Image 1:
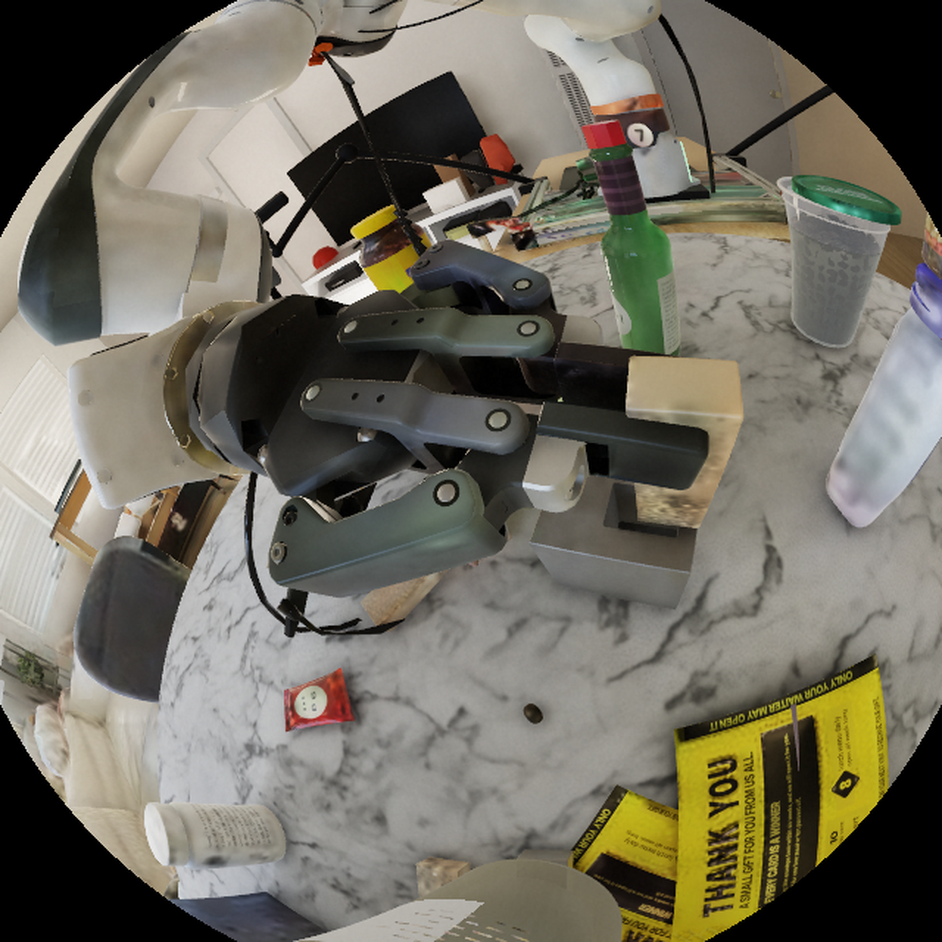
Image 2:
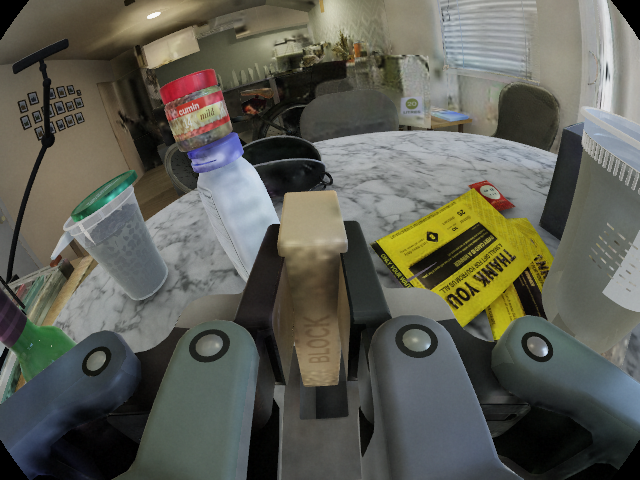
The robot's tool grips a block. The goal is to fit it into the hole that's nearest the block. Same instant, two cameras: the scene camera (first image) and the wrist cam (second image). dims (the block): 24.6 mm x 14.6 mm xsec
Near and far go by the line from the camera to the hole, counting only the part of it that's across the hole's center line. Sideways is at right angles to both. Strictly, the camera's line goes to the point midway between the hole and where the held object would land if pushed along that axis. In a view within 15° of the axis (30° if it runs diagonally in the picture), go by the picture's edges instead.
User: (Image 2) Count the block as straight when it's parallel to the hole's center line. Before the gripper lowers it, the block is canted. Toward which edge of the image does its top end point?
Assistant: Right
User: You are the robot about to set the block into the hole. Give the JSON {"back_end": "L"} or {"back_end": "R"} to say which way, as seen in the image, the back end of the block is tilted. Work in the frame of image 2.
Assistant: {"back_end": "R"}
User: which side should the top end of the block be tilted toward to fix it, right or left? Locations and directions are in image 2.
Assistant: left
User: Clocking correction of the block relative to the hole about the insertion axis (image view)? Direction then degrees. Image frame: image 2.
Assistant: CW 1.8 deg
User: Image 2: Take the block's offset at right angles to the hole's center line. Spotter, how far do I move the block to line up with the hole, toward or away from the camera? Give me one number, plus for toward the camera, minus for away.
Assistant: +10 mm
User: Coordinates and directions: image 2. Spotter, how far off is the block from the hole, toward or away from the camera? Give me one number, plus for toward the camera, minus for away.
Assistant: -10 mm
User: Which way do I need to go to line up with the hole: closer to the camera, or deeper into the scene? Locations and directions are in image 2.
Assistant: Closer to the camera.
